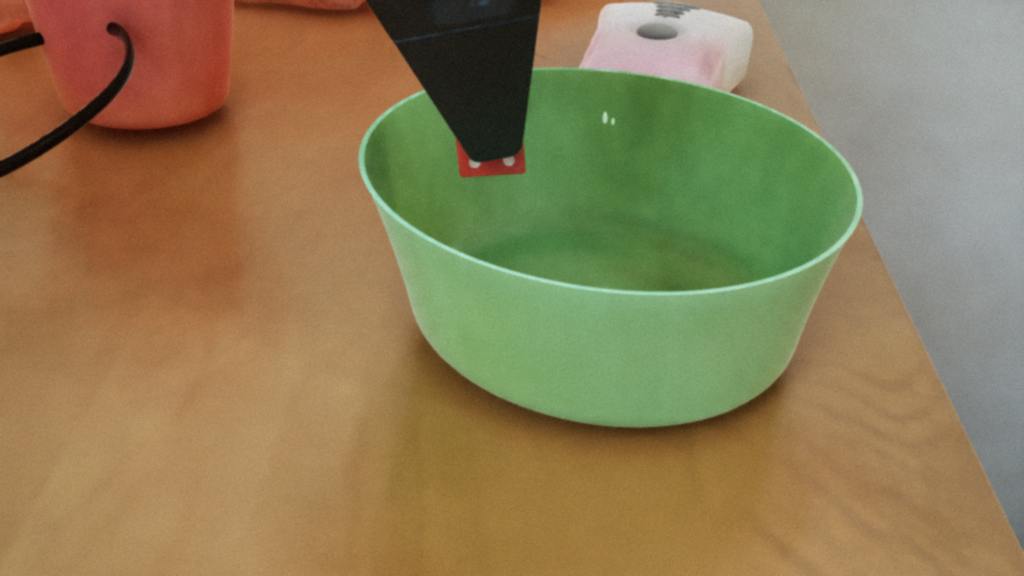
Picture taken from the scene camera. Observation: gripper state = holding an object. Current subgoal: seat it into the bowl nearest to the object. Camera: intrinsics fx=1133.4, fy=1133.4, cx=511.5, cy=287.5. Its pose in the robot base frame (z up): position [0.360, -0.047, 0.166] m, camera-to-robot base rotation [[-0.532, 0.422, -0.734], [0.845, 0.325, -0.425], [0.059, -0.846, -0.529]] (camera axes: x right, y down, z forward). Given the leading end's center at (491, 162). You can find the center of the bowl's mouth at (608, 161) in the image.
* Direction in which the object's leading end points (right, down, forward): [0.04, 0.86, 0.51]
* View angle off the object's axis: 65°
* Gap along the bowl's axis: 8 mm
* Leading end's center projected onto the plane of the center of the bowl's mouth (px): (489, 193)
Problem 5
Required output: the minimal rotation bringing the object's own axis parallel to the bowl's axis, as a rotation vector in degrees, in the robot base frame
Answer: [-5, -2, 0]
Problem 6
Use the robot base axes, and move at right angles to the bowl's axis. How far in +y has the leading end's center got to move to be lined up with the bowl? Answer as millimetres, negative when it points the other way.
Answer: 13
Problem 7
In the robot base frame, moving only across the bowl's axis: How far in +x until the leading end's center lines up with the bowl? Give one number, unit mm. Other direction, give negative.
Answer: -32
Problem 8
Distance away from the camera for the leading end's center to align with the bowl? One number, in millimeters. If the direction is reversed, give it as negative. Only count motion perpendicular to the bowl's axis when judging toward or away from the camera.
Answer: 22
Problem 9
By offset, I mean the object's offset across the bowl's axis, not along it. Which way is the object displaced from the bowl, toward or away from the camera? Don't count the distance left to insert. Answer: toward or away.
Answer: toward
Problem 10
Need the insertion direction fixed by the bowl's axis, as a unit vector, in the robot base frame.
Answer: [0.00, 0.00, -1.00]
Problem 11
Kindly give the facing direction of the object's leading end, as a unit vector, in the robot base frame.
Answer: [-0.04, 0.10, -0.99]
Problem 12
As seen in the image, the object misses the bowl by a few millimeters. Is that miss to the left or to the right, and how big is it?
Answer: To the left, 27 mm
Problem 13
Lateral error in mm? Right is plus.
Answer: -27 mm
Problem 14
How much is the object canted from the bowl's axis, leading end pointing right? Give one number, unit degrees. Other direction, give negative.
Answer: 6
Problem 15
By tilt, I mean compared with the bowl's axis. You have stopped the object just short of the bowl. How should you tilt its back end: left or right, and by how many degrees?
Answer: Right, 6°
